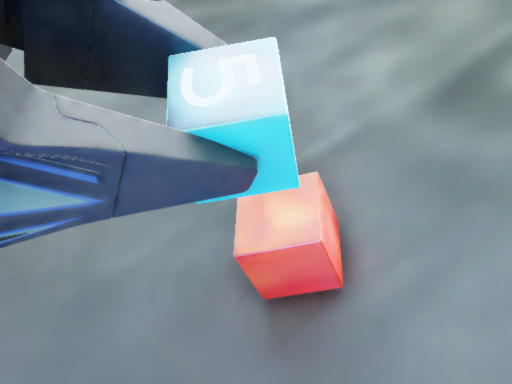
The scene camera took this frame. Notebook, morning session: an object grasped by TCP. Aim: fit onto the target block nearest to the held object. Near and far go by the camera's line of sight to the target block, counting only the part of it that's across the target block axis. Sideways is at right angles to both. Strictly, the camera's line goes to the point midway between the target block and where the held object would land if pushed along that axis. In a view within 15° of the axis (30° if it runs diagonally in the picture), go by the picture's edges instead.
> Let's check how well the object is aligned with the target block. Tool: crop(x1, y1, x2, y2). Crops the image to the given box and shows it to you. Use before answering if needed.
crop(120, 40, 390, 310)
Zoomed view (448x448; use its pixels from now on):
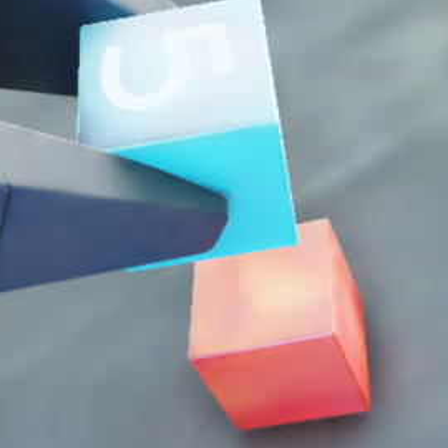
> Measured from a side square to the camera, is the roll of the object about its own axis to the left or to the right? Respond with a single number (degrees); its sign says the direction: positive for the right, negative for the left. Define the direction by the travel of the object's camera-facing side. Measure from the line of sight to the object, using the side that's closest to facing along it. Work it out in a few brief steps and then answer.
Across its bottom, its midline runs from (124, 208) to (288, 181)
Square to the camera, that would run from (125, 216) to (286, 172)
So it's rolled about 8° to the left
=> -8
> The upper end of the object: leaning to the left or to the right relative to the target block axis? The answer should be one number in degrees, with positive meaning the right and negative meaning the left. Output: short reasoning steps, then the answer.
Bottom at (206, 194)
20 mm back along its center line: (184, 114)
If it were straight, that would be at (162, 114)
The difference has a component of 18.6 px to the right
At about 6.15 px/mm, that's 18.6 / 6.15 = 3.0 mm
Its upper end leans asin(3.0 / 20) = 9° that way, so its bottom points to the left
=> 9
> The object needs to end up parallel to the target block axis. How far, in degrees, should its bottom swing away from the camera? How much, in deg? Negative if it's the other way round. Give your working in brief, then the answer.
Bottom at (206, 194)
20 mm back along its center line: (184, 114)
If it were straight, that would be at (162, 114)
The difference has a component of 8.9 px nearer to the camera
At about 3.7 px/mm, that's 8.9 / 3.7 = 2.4 mm
Its upper end leans asin(2.4 / 20) = 7° that way, so its bottom points further from the camera
=> -7
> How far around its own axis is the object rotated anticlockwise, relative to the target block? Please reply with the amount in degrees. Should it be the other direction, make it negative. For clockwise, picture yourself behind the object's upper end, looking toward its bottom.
5
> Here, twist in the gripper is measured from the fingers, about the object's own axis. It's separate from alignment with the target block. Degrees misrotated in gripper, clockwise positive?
-8°
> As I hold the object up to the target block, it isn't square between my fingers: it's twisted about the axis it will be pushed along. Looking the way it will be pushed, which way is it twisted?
Counterclockwise
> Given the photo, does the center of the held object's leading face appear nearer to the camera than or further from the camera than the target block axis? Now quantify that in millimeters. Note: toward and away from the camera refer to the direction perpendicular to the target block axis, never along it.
nearer, 1.5 mm
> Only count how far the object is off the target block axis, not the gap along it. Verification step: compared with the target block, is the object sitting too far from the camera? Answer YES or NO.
NO
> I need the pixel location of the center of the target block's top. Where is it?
(259, 285)
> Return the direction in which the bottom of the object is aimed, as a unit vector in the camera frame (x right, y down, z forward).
[0.16, 0.60, 0.79]
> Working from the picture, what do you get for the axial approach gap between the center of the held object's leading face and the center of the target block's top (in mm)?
30.0 mm
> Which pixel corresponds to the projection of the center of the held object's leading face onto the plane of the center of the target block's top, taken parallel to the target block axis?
(258, 292)
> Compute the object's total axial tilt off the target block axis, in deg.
11 deg
